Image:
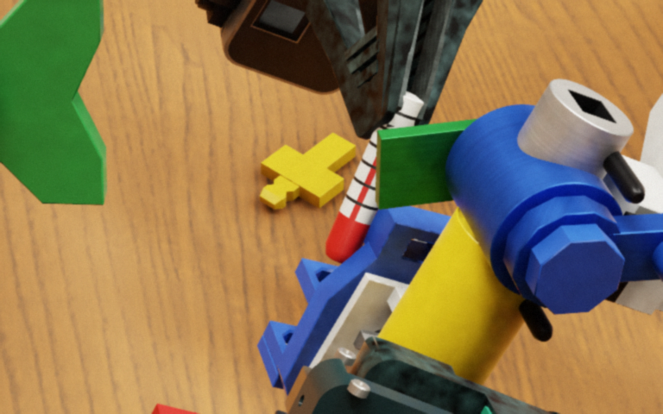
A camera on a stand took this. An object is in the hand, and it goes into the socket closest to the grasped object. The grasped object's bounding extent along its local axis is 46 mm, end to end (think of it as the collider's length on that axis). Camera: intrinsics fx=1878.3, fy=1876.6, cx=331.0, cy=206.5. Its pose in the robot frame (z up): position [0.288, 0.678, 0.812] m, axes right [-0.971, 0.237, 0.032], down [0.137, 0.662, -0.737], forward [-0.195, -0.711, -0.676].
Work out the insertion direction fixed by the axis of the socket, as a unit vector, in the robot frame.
[0.44, 0.13, -0.89]
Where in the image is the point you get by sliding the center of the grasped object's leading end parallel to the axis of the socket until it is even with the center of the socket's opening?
(320, 289)
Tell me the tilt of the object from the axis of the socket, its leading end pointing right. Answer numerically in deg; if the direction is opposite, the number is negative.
+4.9
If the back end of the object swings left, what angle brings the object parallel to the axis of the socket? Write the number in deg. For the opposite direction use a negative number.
-4.9
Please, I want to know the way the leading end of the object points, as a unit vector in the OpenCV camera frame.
[-0.39, 0.90, 0.21]
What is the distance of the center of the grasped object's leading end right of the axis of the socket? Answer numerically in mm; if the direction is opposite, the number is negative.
-2.1
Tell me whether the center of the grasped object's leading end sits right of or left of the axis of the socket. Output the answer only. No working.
left
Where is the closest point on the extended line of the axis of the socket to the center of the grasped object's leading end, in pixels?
(350, 251)
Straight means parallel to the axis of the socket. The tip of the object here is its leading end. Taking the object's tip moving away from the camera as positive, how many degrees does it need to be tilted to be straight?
12.5°
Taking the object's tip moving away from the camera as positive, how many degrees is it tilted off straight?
-12.5°
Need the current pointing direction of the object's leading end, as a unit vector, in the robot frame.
[0.46, 0.35, -0.82]
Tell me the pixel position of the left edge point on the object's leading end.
(323, 252)
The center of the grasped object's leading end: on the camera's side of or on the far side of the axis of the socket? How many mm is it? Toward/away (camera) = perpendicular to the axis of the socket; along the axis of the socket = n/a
camera's side, 7.9 mm
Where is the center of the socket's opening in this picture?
(334, 281)
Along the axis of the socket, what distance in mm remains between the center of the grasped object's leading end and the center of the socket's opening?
9.8 mm
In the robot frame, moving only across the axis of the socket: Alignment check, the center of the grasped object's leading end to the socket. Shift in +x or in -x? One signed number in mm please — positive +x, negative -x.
-5.1
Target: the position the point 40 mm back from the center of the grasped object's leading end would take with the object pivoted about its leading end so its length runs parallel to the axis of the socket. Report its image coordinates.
(407, 130)
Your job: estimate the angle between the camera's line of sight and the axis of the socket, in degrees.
63.2°
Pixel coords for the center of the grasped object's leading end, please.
(337, 259)
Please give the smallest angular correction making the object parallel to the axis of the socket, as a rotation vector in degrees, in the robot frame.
[-12, 3, -6]
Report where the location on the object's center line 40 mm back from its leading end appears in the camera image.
(399, 116)
